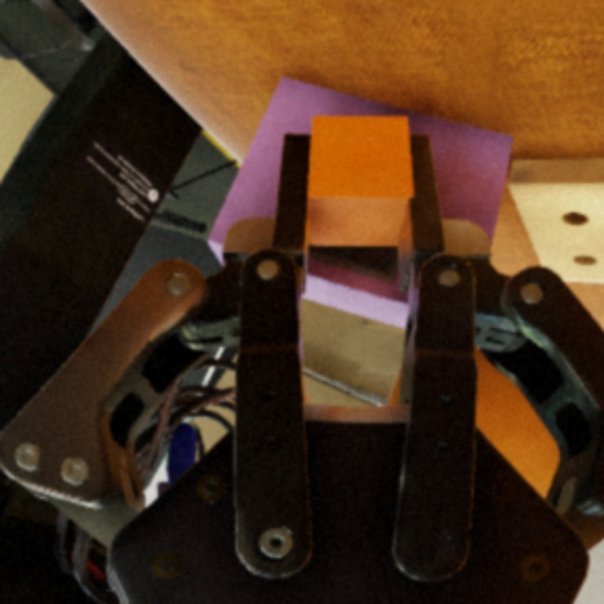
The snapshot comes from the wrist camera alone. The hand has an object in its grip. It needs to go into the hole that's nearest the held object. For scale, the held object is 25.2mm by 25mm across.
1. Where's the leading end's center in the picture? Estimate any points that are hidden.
(356, 207)
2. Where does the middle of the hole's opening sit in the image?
(355, 215)
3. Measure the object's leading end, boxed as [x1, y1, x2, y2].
[310, 169, 403, 246]
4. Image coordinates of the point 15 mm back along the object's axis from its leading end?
(359, 177)
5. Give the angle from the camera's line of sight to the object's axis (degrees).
31
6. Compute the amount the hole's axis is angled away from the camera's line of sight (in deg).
21
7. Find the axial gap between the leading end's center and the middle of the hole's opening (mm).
5.4
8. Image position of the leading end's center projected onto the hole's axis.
(356, 208)
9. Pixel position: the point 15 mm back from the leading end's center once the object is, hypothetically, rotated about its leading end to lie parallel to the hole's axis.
(358, 186)
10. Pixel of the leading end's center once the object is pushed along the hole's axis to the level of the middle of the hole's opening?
(356, 213)
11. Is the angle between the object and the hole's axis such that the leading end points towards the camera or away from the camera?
towards
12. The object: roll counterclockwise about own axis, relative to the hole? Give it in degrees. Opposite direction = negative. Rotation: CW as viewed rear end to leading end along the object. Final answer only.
17
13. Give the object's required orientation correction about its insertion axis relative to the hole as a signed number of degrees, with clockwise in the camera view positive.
17°
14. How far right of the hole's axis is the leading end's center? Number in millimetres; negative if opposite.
0.2
